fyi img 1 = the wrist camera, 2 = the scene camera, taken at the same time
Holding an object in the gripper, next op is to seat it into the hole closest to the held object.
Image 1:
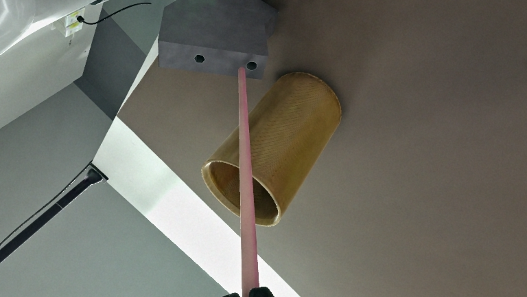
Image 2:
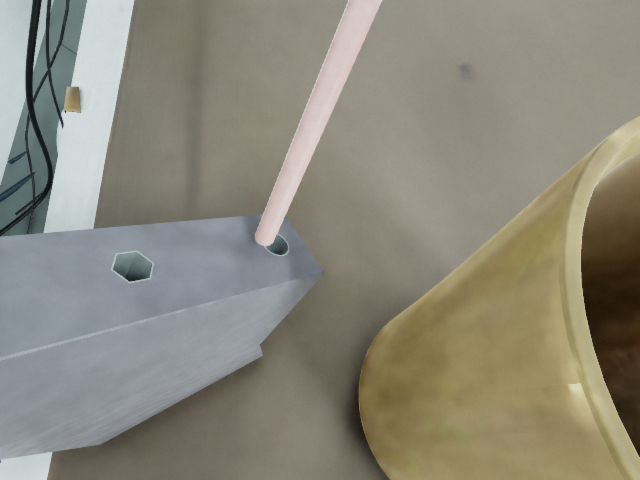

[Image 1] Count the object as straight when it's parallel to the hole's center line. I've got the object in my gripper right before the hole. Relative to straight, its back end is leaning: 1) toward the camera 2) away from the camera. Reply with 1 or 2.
1
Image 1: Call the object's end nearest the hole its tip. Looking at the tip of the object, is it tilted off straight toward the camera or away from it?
Away
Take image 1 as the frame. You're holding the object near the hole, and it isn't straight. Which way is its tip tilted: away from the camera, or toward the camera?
away
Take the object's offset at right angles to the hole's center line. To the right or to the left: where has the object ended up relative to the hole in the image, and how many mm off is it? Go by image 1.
To the left, 8 mm
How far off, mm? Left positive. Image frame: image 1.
8 mm
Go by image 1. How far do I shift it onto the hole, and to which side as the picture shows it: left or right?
8 mm to the right
